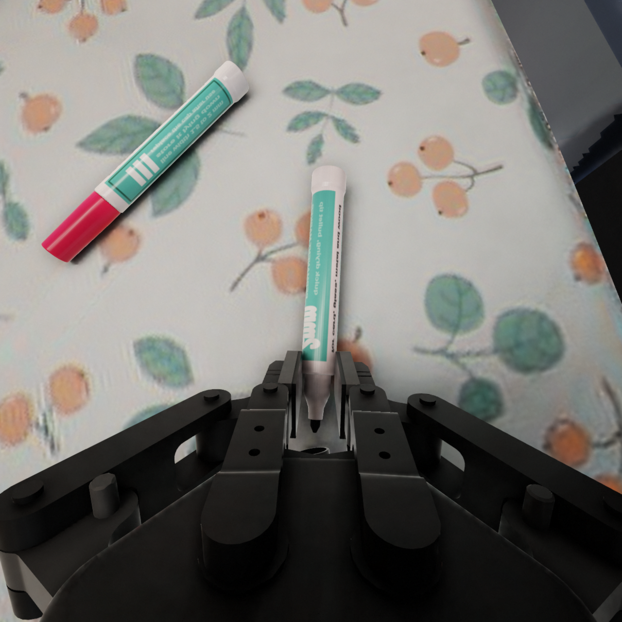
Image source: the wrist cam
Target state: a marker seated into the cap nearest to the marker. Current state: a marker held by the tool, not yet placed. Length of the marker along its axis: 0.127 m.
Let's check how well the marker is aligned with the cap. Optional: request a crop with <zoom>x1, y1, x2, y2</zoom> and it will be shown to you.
<zoom>270, 360, 370, 460</zoom>
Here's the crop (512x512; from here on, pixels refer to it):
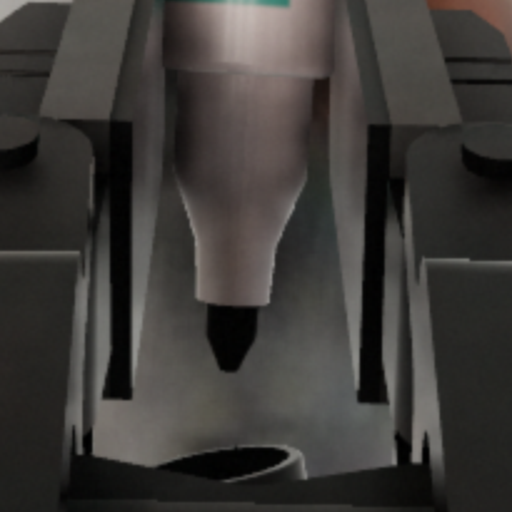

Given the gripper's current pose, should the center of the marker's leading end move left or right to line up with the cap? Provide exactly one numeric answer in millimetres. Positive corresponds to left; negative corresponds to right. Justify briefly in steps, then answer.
Leading end at [228, 370], cap at [216, 465]
Gap along the axis ≈ 7.8 mm
Pushed straight in, it lands at [242, 462]
Its miss has a component of 25.9 px right
Scale that way ≈ 11.44 px/mm
Offset = 25.9 / 11.44 = 2.3 mm
=> 2.3

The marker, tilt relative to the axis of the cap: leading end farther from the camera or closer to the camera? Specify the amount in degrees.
farther, 3°

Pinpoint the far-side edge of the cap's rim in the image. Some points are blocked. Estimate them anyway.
[215, 450]

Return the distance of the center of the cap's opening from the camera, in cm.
16.3 cm

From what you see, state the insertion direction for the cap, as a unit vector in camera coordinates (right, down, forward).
[0.15, 0.97, -0.20]

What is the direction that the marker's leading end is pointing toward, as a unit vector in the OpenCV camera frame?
[-0.06, 0.99, -0.16]

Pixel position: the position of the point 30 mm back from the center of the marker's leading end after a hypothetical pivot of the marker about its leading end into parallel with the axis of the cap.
[179, 31]
